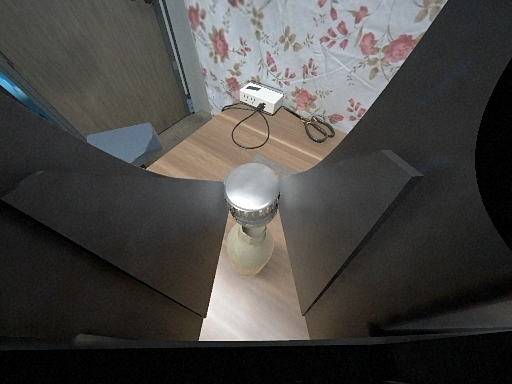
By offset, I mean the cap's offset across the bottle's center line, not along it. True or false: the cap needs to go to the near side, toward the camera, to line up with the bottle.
False
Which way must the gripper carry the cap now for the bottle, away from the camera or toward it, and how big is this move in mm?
Away from the camera, 6.2 mm.
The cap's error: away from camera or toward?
Toward the camera.
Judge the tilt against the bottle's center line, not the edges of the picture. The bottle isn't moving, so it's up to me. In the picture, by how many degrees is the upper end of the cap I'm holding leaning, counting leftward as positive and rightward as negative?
6°
